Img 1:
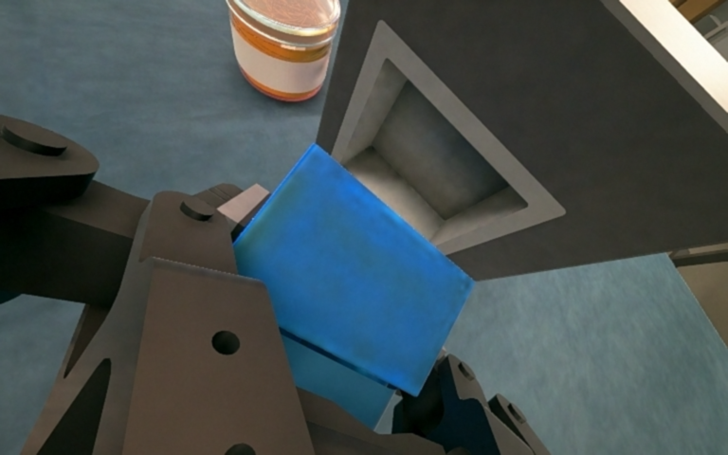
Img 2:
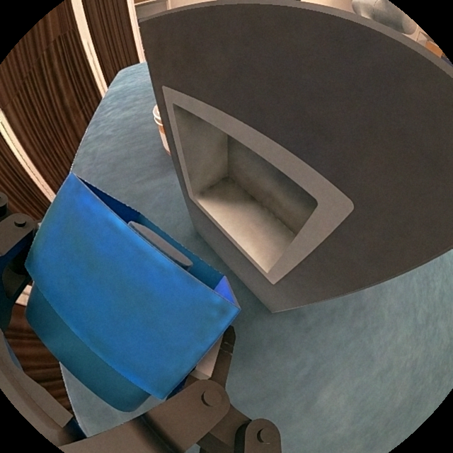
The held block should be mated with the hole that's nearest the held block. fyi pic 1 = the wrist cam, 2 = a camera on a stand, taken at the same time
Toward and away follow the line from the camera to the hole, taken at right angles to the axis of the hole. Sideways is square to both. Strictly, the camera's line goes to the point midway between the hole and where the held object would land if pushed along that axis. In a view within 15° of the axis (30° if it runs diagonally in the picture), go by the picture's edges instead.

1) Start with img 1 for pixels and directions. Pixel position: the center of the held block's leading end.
(362, 223)
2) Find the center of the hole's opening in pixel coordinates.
(407, 181)
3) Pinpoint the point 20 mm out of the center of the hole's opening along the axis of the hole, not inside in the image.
(379, 207)
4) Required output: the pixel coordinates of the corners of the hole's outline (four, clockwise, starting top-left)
(386, 55), (530, 205), (419, 252), (337, 167)
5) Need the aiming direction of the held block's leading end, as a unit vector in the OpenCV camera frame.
[0.54, -0.81, 0.22]
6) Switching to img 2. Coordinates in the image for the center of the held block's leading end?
(166, 240)
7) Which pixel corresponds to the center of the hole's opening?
(226, 197)
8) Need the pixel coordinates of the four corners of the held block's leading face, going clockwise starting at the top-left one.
(69, 170), (139, 212), (226, 276), (242, 310)
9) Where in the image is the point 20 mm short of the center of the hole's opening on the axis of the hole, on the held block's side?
(188, 224)
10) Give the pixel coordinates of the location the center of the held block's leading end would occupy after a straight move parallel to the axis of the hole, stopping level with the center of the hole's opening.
(226, 196)
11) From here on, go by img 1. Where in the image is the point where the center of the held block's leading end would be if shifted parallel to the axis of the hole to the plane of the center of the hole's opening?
(407, 180)
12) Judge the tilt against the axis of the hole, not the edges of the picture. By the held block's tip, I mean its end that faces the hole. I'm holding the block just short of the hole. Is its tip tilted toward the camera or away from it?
Toward the camera.
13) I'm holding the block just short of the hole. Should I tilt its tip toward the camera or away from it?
Away from the camera.
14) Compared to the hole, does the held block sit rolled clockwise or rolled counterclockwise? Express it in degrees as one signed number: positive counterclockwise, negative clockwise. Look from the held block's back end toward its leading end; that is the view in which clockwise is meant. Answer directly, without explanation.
-16
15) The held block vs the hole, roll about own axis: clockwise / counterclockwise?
clockwise
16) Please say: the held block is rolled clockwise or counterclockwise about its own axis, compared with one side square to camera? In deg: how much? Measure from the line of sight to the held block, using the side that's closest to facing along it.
clockwise, 20°
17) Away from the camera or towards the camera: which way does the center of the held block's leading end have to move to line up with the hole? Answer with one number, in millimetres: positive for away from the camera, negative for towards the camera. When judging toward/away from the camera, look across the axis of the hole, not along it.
+0.6
